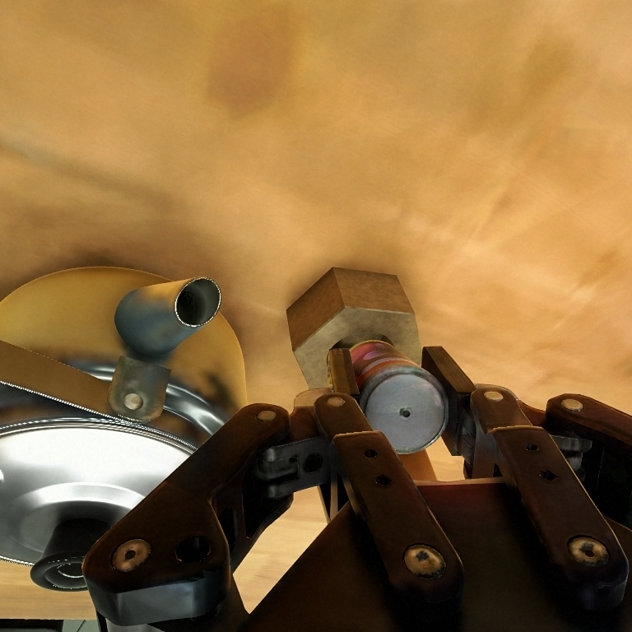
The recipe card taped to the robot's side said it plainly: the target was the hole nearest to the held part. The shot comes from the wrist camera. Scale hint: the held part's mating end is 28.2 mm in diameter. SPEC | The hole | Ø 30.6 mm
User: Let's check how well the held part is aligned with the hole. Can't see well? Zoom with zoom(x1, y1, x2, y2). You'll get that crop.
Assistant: zoom(260, 210, 550, 500)
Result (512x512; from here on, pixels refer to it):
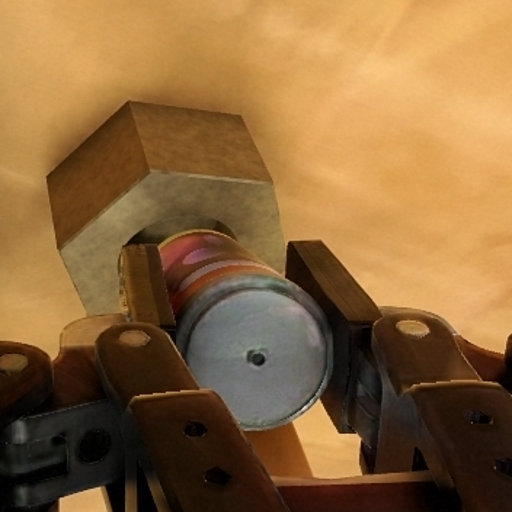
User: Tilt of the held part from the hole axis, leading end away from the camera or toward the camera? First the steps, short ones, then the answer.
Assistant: If it were straight, the held part would be seen about 49° from end-on
It's seen about 16° from end-on
Its rear end leans 49 - 16 = 33° toward the camera, so its leading end points away from the camera
So: Away
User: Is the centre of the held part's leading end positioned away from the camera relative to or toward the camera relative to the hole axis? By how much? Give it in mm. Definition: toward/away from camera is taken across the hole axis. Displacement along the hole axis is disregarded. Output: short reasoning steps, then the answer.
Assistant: Leading end at x=198, y=284, hole at x=178, y=260
Gap along the axis ≈ 10.1 mm
Pushed straight in, it lands at x=189, y=254
Its miss has a component of 2.2 px toward the camera
Scale that way ≈ 2.76 px/mm
Offset = 2.2 / 2.76 = 0.8 mm
So: Toward, 0.8 mm
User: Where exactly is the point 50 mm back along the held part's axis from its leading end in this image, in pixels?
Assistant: x=239, y=350
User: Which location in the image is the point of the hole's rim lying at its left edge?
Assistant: x=119, y=278
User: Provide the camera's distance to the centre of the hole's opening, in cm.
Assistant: 20.6 cm
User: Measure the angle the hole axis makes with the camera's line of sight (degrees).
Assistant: 47°
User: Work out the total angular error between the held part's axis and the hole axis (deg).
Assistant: 34°
